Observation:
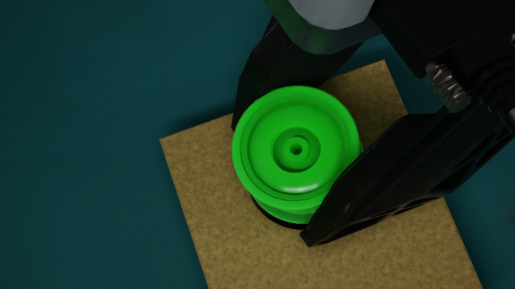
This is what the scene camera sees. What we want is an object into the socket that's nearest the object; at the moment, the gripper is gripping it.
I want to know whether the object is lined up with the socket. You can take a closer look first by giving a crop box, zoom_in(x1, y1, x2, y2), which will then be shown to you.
zoom_in(210, 69, 430, 289)
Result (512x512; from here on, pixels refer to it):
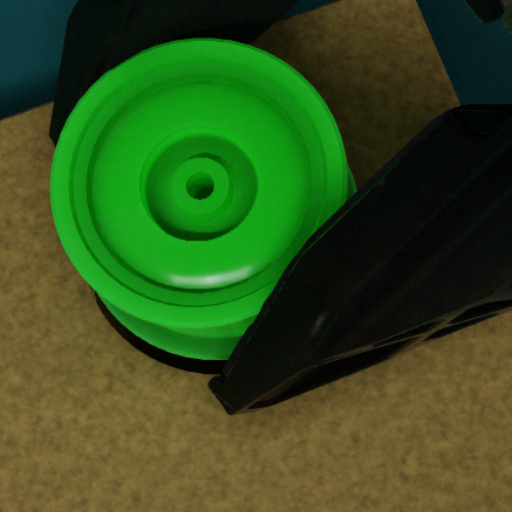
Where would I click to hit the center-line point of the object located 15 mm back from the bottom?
(203, 191)
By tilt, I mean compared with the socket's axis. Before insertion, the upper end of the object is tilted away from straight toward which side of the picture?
Left
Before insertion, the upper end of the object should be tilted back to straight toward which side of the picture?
Right
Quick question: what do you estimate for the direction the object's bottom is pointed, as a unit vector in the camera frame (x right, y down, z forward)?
[0.16, 0.25, 0.95]
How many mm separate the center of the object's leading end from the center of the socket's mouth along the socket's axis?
7.5 mm
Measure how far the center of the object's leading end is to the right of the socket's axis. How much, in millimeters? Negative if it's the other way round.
0.1
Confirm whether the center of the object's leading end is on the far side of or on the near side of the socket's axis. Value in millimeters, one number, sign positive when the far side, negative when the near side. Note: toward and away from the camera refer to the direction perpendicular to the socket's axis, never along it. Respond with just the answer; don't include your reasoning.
-0.5
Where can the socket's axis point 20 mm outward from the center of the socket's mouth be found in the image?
(209, 181)
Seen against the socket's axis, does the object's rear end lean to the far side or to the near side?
near side
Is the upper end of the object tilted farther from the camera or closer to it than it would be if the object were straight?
closer
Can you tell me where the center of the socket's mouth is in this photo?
(222, 240)
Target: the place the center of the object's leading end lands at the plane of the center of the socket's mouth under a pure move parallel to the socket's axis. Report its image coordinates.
(223, 243)
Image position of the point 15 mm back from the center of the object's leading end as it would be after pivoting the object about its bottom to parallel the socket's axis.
(209, 176)
